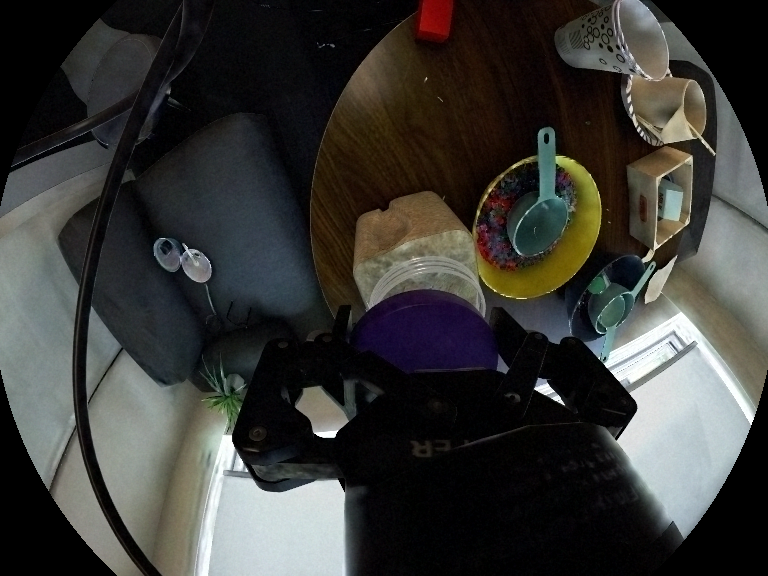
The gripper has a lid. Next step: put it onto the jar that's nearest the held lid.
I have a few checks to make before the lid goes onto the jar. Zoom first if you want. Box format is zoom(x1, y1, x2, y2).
zoom(280, 230, 520, 470)
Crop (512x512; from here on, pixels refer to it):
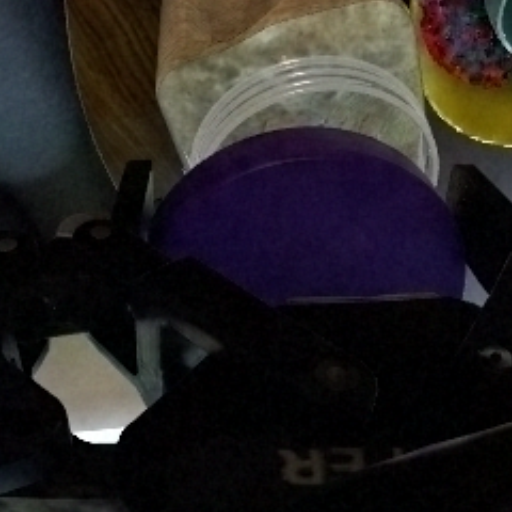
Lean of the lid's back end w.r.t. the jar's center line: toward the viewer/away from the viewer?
Toward
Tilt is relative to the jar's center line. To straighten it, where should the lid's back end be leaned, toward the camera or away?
It should be leaned away from the camera.
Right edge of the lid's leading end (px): (454, 232)
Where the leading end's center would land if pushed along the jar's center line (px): (282, 194)
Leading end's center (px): (300, 278)
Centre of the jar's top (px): (321, 194)
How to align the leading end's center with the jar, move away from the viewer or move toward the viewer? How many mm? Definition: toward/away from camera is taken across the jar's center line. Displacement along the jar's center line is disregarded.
Away, 4.9 mm
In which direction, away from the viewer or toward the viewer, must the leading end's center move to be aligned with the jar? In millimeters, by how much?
Away, 4.9 mm
